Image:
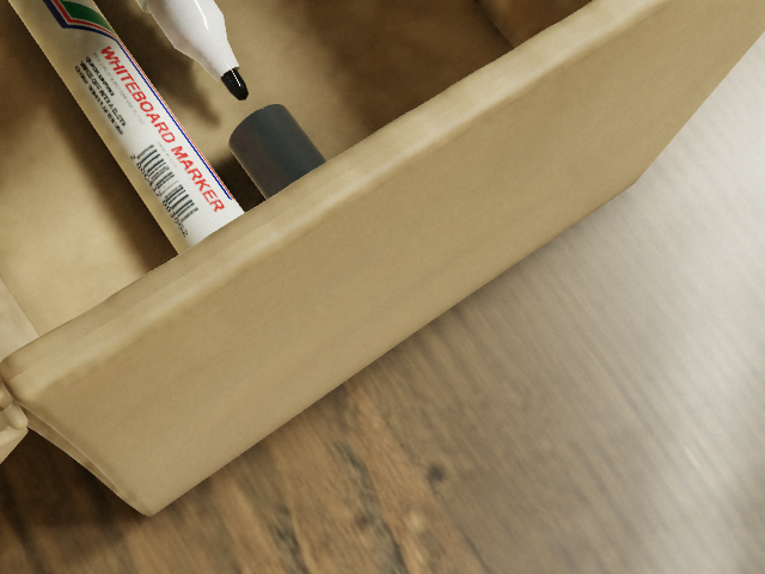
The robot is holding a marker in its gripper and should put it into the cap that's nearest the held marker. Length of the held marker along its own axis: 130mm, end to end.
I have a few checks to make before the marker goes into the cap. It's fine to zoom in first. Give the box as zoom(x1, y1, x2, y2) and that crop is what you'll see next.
zoom(130, 0, 340, 210)
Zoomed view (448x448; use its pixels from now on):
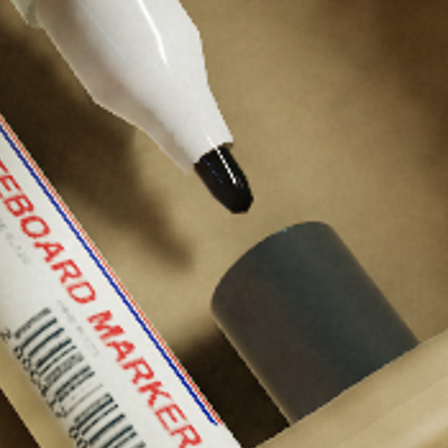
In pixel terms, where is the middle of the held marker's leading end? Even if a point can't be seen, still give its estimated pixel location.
(247, 212)
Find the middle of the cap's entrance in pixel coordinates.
(272, 273)
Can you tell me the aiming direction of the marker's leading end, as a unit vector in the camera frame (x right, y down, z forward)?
[0.57, 0.82, 0.04]
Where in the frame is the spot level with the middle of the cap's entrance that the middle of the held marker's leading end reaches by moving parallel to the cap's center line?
(284, 261)
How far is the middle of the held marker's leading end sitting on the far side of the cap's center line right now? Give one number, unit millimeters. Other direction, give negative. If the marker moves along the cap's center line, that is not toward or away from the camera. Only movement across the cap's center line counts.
-0.7
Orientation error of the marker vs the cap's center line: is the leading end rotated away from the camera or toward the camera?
Away
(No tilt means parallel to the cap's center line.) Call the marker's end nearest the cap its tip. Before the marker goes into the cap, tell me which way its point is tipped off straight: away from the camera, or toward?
Away
